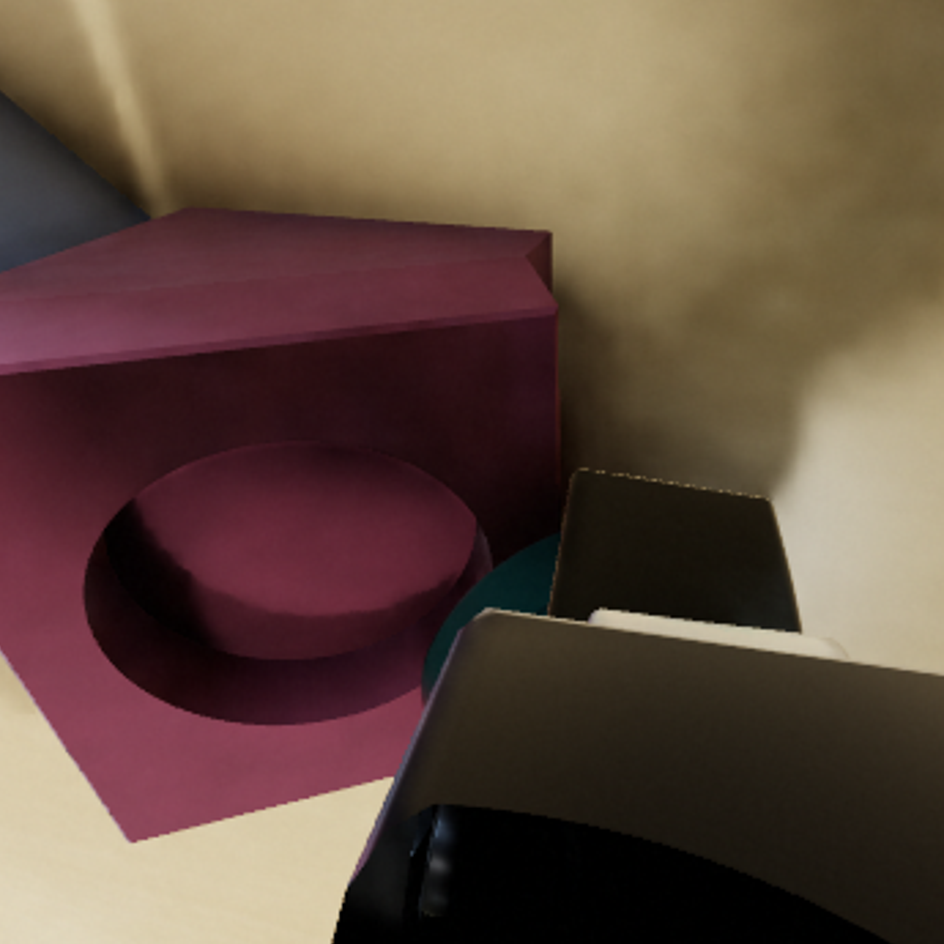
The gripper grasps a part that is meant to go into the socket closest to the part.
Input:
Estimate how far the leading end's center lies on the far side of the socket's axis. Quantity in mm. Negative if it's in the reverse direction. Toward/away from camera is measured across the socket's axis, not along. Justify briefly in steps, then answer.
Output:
Leading end at (575, 640), socket at (306, 601)
Gap along the axis ≈ 5.8 mm
Pushed straight in, it lands at (563, 608)
Its miss has a component of 66.2 px farther from the camera
Scale that way ≈ 5.89 px/mm
Offset = 66.2 / 5.89 = 11.2 mm
So: 11.2
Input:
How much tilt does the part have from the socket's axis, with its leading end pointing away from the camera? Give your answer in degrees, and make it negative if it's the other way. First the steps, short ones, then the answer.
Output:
Leading end at (575, 640)
10 mm back along its center line: (610, 702)
If it were straight, that would be at (599, 703)
The difference has a component of 2.3 px farther from the camera
At about 5.39 px/mm, that's 2.3 / 5.39 = 0.4 mm
Its back end leans asin(0.4 / 10) = 2° that way, so its leading end points closer to the camera
So: -2
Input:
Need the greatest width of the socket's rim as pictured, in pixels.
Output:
410 px
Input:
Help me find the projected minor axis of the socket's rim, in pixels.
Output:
282 px
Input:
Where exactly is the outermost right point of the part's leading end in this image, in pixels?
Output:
(711, 588)
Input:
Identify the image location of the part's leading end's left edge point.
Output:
(420, 700)
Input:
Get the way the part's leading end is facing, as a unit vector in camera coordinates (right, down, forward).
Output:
[-0.43, -0.58, 0.69]
